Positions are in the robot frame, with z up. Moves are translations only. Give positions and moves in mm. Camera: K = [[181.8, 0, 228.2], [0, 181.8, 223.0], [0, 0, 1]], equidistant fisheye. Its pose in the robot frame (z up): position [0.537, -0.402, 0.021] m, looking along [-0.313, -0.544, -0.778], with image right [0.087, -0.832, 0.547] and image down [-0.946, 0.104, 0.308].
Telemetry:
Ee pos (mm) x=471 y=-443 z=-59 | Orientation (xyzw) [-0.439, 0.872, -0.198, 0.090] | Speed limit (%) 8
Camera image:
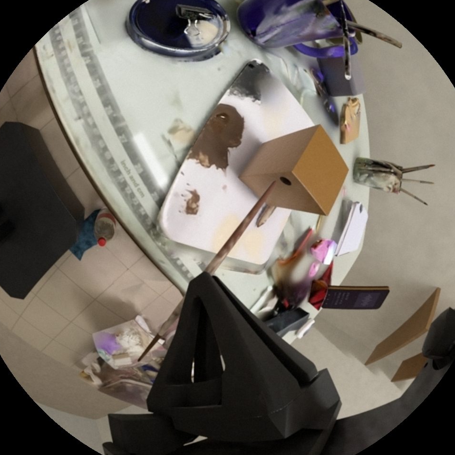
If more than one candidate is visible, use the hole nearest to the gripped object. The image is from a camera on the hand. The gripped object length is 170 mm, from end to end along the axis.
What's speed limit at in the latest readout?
8%
